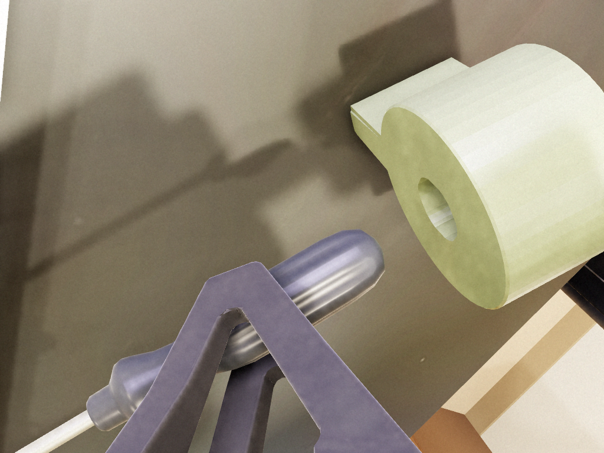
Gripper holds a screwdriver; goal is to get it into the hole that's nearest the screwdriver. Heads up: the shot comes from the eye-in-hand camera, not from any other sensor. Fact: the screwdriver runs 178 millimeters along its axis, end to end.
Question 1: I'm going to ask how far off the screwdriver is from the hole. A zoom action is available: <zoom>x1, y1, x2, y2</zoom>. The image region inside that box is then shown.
<zoom>210, 40, 490, 320</zoom>
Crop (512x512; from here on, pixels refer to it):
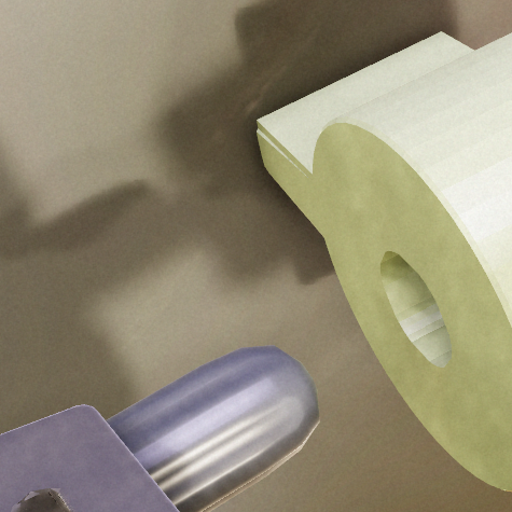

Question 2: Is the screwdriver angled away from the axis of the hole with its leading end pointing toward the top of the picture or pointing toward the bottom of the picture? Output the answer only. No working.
Up

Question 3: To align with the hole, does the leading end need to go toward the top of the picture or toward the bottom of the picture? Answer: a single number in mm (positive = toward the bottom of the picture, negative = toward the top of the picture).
-1.4

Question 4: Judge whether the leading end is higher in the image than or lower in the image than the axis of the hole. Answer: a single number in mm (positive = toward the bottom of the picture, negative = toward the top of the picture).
1.4

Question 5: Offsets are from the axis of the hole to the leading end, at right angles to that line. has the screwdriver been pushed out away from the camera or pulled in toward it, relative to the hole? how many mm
pulled in toward the camera, 5.1 mm

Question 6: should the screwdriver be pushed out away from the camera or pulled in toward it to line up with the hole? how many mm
pushed out away from the camera, 5.1 mm

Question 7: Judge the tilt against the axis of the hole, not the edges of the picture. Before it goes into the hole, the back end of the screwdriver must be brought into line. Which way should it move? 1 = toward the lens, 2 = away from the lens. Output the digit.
1

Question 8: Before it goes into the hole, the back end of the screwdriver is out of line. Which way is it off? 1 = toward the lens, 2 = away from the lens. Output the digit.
2
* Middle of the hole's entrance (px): (414, 309)
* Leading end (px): (307, 376)
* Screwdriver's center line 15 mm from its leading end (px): (214, 432)
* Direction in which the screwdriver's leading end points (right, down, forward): [0.86, -0.51, 0.07]
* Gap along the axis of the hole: 19.6 mm
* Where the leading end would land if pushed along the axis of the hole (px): (430, 313)
